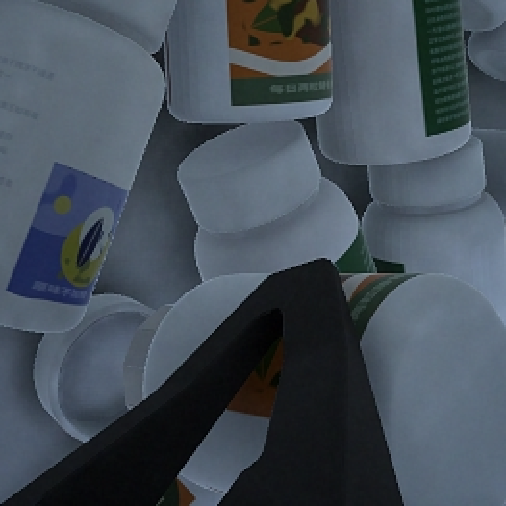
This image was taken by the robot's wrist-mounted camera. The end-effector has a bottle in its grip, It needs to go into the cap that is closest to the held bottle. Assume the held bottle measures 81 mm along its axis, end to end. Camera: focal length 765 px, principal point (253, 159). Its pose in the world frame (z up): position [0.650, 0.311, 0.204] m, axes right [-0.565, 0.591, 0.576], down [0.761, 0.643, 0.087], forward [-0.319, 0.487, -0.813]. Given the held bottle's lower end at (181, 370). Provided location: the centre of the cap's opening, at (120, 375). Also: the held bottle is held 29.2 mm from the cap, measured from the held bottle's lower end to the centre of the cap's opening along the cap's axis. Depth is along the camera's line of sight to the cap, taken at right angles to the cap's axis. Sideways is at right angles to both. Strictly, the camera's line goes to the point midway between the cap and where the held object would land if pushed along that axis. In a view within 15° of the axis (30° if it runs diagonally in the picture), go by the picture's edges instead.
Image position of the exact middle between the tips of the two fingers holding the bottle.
(365, 356)
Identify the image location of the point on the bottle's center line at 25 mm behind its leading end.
(247, 381)
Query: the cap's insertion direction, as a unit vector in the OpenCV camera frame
[-0.58, -0.09, 0.81]
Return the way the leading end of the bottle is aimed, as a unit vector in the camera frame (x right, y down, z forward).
[-0.66, 0.11, 0.75]
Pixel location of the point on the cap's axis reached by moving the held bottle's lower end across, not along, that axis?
(171, 412)
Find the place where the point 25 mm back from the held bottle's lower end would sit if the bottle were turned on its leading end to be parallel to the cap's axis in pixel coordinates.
(238, 406)
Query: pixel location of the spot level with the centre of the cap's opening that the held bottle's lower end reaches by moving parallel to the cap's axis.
(129, 338)
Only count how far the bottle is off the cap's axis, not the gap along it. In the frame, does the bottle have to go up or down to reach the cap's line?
It has to go down in the frame.
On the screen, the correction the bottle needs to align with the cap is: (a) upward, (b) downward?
(b) downward
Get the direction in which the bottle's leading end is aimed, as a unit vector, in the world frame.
[0.22, 0.05, -0.97]
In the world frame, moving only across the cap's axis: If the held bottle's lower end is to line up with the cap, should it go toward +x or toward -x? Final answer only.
+x
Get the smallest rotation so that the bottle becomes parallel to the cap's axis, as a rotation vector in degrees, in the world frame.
[-3, 13, 0]
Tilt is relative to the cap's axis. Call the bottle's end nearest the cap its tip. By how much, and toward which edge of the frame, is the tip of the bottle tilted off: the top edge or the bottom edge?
12.7° toward the bottom edge
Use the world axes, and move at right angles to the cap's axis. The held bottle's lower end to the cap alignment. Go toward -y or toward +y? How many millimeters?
4.8 mm +y
